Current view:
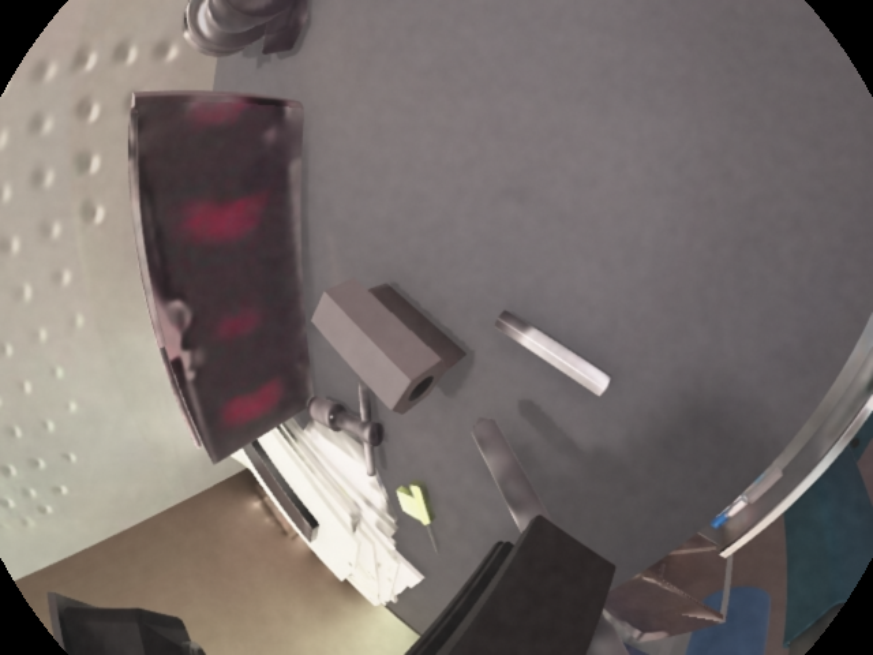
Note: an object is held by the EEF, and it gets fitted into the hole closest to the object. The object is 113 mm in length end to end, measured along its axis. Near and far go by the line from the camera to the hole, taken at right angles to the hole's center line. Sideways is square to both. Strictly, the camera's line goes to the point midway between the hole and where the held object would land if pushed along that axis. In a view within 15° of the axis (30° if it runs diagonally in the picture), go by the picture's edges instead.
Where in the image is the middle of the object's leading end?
x=479, y=418
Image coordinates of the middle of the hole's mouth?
x=421, y=388
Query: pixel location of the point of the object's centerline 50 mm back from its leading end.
x=562, y=575
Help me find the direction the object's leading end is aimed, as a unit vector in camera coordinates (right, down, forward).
[-0.35, -0.64, 0.69]
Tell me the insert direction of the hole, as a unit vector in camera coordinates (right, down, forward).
[-0.70, -0.62, 0.36]
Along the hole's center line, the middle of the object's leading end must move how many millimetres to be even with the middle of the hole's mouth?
21 mm
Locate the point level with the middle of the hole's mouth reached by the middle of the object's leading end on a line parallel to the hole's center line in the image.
x=427, y=370
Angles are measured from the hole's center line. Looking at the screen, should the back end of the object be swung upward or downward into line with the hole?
upward
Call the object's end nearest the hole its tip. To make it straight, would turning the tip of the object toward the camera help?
Yes
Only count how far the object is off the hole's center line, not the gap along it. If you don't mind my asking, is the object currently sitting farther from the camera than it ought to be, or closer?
closer
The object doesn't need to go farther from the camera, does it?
Yes, it does.
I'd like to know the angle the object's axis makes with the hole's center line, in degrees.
28°
